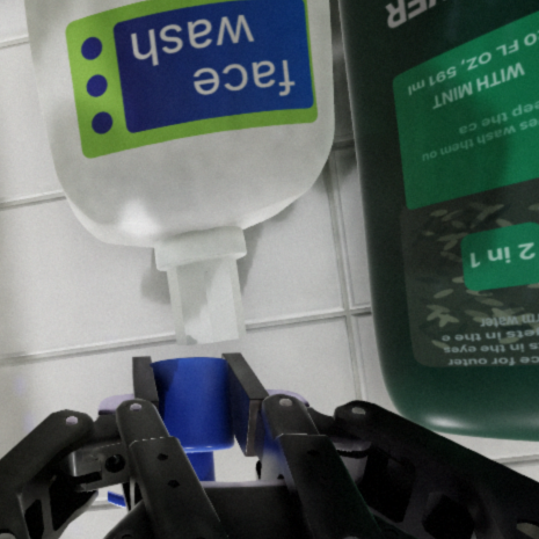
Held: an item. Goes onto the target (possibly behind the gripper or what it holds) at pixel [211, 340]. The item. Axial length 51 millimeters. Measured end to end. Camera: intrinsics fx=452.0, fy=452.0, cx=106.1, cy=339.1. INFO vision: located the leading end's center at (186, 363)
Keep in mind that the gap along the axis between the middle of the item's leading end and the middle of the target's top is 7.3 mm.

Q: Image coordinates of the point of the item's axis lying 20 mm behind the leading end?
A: (190, 417)
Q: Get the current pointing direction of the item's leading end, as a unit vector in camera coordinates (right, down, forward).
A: [-0.03, -0.98, 0.21]
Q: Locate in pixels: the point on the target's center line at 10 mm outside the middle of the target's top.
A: (215, 367)
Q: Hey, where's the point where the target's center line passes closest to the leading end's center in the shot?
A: (214, 360)
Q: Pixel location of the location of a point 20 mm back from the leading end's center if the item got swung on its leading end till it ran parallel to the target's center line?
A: (194, 416)
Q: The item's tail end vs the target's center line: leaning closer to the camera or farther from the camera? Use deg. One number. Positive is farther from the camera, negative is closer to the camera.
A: -14
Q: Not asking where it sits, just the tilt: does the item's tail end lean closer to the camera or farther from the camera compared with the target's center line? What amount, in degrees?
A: 14° closer
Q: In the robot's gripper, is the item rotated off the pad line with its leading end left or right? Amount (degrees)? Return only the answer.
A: 0°
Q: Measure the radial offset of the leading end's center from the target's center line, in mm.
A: 10.0
